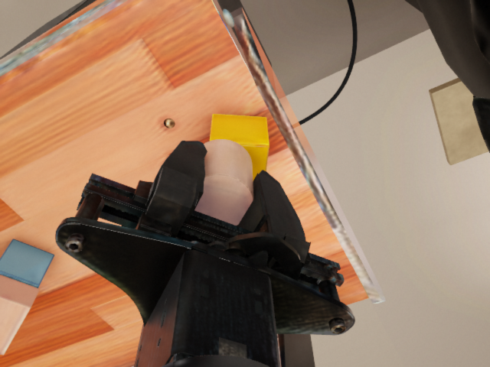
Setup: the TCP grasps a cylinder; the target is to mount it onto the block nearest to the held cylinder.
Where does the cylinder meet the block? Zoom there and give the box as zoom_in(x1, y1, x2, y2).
zoom_in(130, 70, 300, 240)
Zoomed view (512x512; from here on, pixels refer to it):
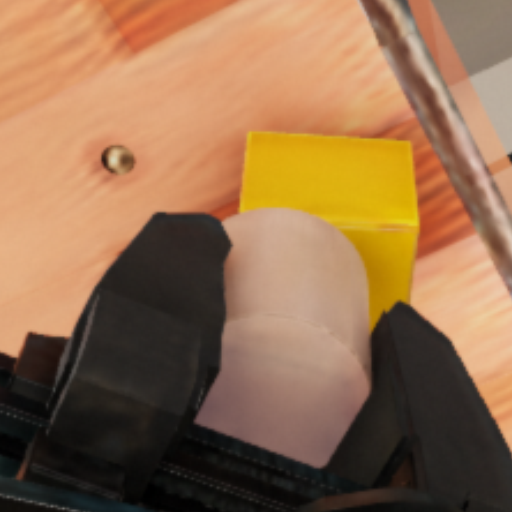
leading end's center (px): (276,286)
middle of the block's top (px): (324,292)
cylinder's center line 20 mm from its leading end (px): (271,359)
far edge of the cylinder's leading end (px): (274,360)
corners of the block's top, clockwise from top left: (237,214), (421,225), (403,363), (233,354)
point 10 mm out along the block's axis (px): (323,327)
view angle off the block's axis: 34.0°
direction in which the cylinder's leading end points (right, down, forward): [-0.01, -0.57, 0.82]
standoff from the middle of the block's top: 7.0 mm
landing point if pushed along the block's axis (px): (278,262)

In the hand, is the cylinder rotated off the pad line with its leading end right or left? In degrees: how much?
0.1° left

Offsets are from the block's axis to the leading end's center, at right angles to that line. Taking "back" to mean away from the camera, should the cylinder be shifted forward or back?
back

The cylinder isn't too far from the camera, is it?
No, it isn't.
